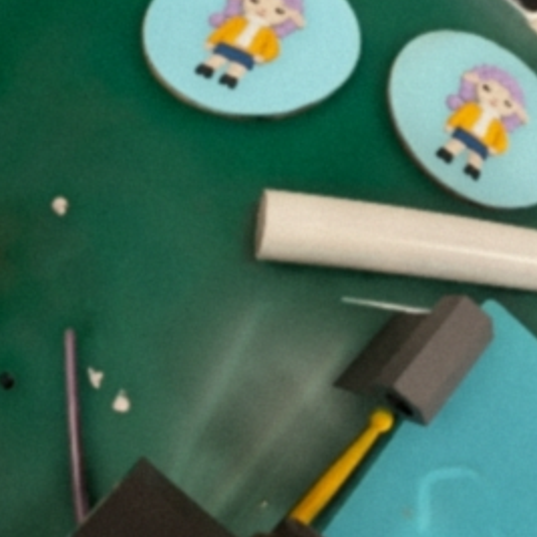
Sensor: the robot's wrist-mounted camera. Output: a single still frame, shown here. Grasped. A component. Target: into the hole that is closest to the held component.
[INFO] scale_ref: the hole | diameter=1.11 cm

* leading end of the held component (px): [387, 410]
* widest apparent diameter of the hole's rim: 35 px
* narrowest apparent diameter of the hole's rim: 10 px
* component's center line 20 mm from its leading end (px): [345, 461]
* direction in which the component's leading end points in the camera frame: [0.64, -0.72, 0.27]

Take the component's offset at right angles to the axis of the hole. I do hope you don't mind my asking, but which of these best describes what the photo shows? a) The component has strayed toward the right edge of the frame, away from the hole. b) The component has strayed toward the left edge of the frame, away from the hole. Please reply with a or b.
b

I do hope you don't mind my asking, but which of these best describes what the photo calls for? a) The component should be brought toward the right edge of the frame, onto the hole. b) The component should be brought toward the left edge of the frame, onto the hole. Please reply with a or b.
a

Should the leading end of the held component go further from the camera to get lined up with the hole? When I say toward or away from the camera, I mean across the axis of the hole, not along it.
yes

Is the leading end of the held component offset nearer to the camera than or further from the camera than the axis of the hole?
nearer
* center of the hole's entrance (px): [399, 404]
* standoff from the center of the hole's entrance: 4.8 mm
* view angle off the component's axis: 75.9°
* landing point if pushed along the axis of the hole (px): [397, 398]
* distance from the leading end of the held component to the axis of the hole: 4.8 mm
